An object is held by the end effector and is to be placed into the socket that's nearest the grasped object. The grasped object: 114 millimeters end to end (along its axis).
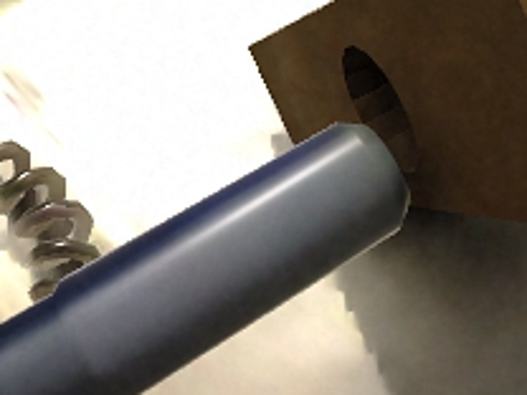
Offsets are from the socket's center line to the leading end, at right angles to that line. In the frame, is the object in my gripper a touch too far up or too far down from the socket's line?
down

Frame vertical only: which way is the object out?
Toward the bottom

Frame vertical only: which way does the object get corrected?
Toward the top

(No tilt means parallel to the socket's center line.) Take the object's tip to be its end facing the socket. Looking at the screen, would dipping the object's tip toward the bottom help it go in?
Yes

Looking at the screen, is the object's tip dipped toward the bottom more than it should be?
No

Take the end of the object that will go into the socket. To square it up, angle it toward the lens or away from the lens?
Away from the lens

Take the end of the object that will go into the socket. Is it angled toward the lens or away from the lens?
Toward the lens
